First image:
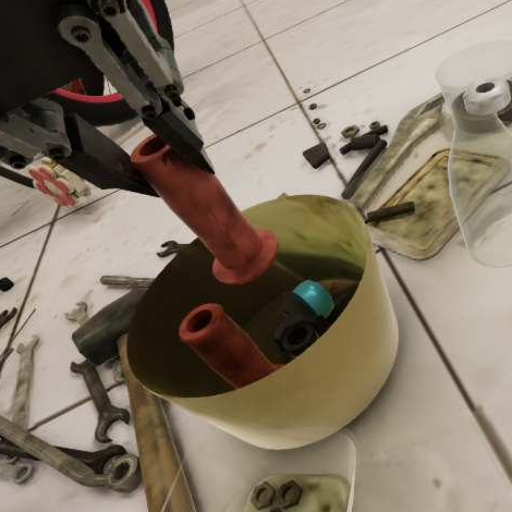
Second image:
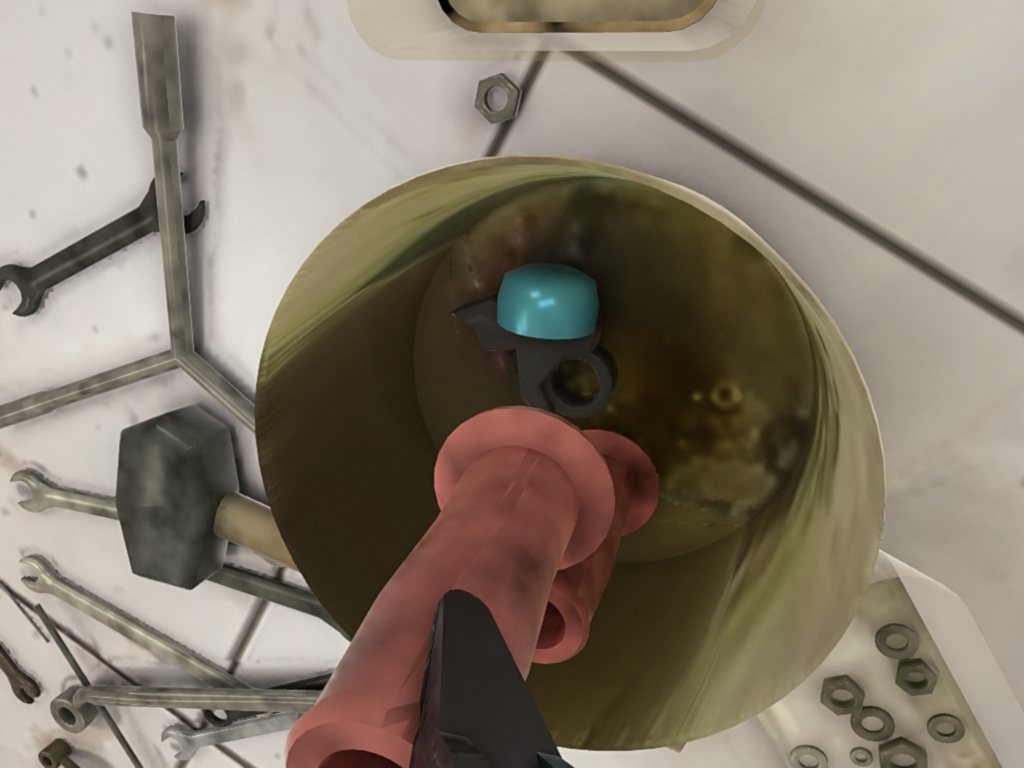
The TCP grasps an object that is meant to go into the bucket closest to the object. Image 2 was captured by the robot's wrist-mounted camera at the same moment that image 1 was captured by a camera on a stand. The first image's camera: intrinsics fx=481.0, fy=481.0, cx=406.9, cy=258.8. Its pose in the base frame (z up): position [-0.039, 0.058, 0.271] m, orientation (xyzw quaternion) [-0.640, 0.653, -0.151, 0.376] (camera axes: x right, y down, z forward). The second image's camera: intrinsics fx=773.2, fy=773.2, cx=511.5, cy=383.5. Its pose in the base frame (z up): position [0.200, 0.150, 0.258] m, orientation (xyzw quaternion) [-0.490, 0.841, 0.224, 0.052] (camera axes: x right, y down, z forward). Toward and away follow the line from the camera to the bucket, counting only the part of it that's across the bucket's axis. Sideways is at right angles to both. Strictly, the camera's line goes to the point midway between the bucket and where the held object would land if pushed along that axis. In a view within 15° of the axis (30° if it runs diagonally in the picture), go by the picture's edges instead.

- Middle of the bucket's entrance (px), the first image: x=247, y=279
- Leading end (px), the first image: x=247, y=257
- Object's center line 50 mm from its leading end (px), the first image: x=198, y=198
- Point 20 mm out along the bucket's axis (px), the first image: x=230, y=258
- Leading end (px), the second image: x=525, y=487
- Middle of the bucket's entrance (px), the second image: x=532, y=489
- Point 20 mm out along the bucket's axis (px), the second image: x=507, y=527
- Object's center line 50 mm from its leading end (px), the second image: x=457, y=625
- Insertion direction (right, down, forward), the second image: [0.31, -0.33, 0.89]
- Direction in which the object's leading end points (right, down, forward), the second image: [0.26, -0.37, 0.89]
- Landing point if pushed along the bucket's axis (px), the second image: x=541, y=463
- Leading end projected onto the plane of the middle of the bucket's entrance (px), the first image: x=258, y=272
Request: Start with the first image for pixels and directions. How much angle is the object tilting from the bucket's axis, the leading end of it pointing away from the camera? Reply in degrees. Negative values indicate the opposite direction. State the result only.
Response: 3.5
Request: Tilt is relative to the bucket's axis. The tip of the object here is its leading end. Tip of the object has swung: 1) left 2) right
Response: 2
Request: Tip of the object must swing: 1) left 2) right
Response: 1
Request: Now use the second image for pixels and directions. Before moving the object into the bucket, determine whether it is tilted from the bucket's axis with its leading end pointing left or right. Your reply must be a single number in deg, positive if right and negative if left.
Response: -3.7
